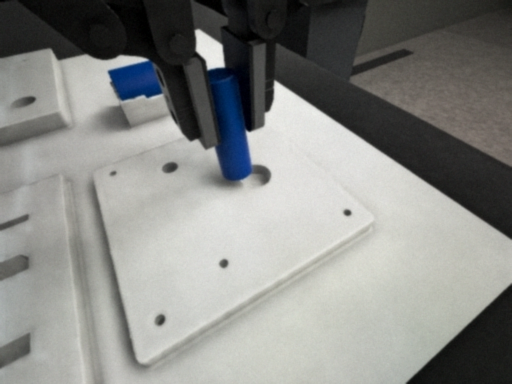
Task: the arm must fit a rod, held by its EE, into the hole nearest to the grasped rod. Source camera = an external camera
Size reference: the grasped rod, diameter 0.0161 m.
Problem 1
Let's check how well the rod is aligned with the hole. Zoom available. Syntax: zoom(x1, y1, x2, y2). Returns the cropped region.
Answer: zoom(160, 50, 350, 240)
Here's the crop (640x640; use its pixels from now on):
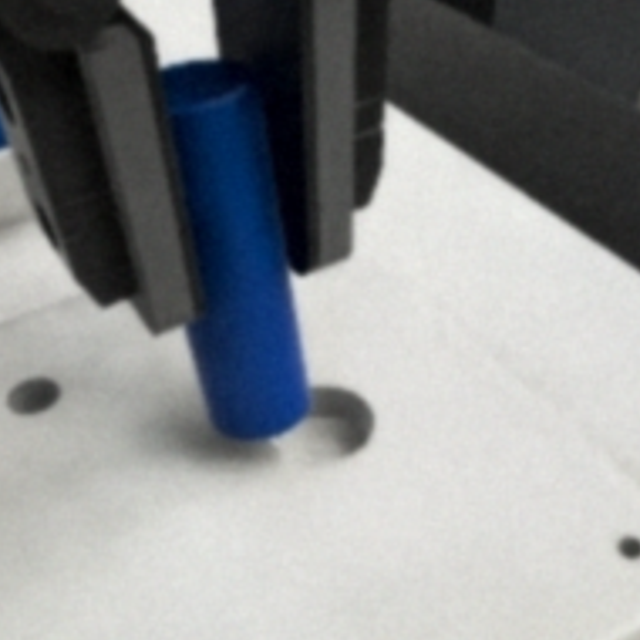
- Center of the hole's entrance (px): (320, 421)
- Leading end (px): (260, 408)
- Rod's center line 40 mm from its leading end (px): (204, 159)
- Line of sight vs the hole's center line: 46 deg
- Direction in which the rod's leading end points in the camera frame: [0.12, 0.72, 0.69]
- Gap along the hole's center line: 5.6 mm
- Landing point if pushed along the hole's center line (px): (263, 433)
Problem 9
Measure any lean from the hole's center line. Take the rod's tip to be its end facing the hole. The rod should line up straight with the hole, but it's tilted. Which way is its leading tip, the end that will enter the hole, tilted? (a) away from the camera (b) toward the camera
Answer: b
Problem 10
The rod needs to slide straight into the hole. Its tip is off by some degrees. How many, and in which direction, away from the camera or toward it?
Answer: 5 degrees, toward the camera.
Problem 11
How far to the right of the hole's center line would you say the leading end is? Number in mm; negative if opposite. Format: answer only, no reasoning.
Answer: -9.3
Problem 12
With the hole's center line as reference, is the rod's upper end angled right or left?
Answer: Left
